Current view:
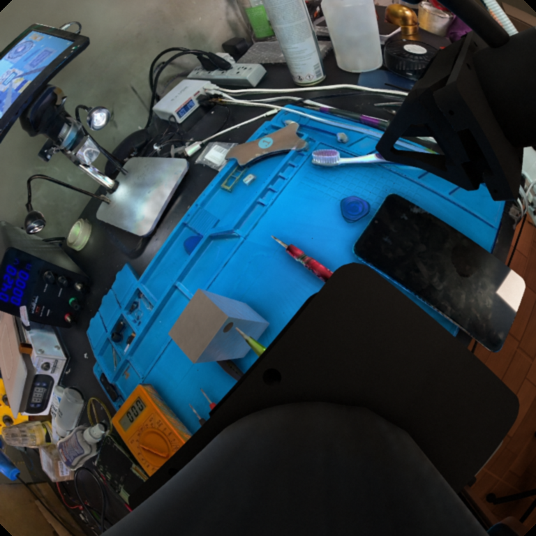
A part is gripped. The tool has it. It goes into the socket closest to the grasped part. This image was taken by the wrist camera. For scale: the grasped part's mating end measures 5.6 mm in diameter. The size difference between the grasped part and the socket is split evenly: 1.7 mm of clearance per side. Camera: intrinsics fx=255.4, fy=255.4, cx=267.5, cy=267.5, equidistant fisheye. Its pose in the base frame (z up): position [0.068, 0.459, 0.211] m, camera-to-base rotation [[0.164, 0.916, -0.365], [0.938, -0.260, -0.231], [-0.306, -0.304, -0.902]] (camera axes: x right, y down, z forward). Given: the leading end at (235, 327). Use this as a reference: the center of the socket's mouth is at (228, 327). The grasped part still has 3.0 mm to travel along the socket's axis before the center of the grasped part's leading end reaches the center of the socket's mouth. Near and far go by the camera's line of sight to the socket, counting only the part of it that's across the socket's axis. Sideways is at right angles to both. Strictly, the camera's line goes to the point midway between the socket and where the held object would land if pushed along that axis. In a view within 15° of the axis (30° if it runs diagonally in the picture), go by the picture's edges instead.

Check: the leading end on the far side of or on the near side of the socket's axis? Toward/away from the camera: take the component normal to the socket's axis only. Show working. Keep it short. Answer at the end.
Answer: Leading end at (235, 327), socket at (228, 327)
Gap along the axis ≈ 3.0 mm
Pushed straight in, it lands at (232, 324)
Its miss has a component of 1.6 px to the far side
Scale that way ≈ 0.62 px/mm
Offset = 1.6 / 0.62 = 2.6 mm
Answer: Far side

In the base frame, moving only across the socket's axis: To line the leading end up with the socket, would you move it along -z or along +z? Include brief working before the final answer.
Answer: Move toward the bottom of the picture ≈ 3.2 mm, along [0.63, -0.74, 0.23]
Move to the far side ≈ -2.5 mm, along [0.15, -0.17, -0.97]
z: 3.2 × 0.23 + -2.5 × -0.97 = 3.2 mm
Answer: +z

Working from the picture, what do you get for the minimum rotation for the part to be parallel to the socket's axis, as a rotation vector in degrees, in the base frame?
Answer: [0, 0, 1]

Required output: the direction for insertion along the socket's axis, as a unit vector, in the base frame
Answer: [-0.76, -0.64, 0.00]
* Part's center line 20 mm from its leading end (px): (257, 348)
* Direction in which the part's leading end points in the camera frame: [-0.72, -0.55, 0.42]
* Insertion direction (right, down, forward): [-0.73, -0.53, 0.43]
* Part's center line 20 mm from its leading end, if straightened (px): (258, 347)
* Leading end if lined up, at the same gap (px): (231, 330)
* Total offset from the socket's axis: 4.1 mm
